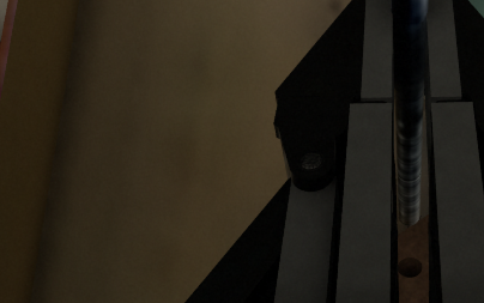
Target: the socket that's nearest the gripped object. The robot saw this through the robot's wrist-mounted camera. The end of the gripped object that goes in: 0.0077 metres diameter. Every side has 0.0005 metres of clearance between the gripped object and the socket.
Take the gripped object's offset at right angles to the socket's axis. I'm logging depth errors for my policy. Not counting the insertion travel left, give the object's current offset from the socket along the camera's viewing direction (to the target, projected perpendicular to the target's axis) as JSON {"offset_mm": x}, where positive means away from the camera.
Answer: {"offset_mm": 11.5}

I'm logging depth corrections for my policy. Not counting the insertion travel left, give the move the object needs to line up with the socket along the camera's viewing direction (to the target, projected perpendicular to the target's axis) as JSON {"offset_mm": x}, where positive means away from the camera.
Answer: {"offset_mm": -11.5}

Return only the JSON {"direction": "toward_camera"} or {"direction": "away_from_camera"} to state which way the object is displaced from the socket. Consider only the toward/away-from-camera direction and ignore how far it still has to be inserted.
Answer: {"direction": "away_from_camera"}

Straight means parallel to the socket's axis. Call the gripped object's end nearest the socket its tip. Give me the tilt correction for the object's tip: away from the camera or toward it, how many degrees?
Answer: Toward the camera, 21°

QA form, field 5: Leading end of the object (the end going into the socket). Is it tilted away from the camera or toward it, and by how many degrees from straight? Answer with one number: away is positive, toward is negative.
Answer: 21°

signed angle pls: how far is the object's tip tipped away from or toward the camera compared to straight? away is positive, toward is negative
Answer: +21°
